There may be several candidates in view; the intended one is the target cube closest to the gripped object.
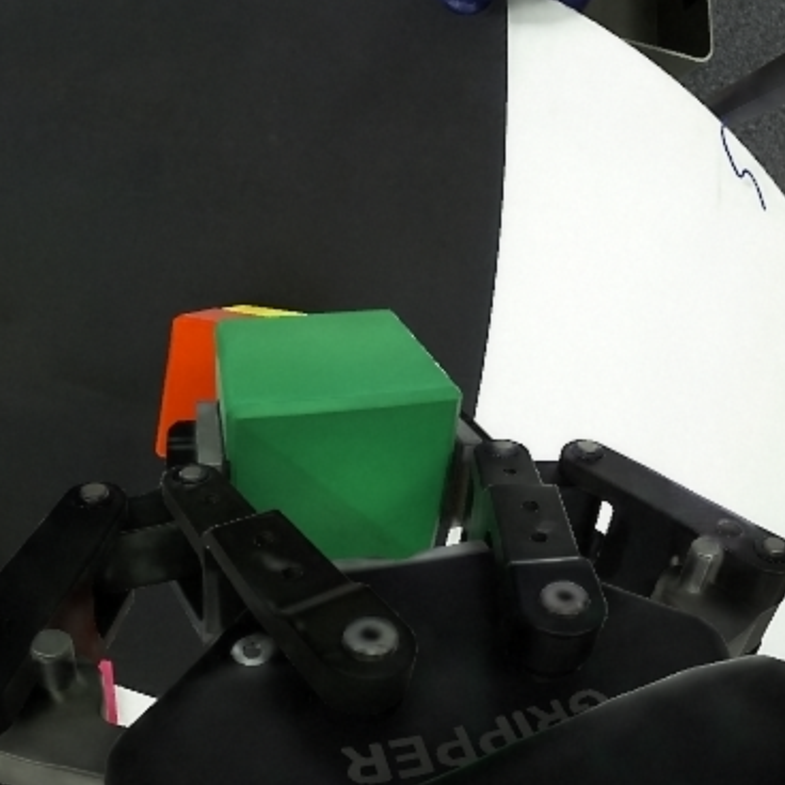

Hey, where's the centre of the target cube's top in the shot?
(234,402)
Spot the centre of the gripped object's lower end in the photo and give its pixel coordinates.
(304,393)
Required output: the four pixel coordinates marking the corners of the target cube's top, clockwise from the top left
(173,316), (320,340), (294,486), (154,455)
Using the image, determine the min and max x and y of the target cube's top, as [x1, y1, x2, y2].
[154, 316, 320, 486]
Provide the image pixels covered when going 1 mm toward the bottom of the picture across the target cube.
3.0
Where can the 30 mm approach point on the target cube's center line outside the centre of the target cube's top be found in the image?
(208,422)
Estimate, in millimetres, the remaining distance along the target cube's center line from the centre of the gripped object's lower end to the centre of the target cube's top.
20.0 mm
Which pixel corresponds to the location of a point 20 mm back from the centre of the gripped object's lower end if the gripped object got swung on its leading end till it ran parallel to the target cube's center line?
(294,407)
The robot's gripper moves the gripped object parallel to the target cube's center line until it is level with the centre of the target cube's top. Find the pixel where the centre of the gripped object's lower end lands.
(311,382)
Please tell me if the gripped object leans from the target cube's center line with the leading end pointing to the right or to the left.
left
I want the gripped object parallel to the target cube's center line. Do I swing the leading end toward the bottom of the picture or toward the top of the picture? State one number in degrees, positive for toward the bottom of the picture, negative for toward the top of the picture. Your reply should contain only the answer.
+18.0
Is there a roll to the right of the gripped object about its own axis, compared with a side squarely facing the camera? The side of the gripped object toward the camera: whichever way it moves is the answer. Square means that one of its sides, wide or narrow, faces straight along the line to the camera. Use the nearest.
yes
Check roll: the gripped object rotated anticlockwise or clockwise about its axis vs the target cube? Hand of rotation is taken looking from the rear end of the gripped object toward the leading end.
anticlockwise
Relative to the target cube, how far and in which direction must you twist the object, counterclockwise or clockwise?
Twist it 7.9° clockwise.
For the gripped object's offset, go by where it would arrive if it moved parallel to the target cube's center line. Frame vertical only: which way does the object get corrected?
Toward the bottom
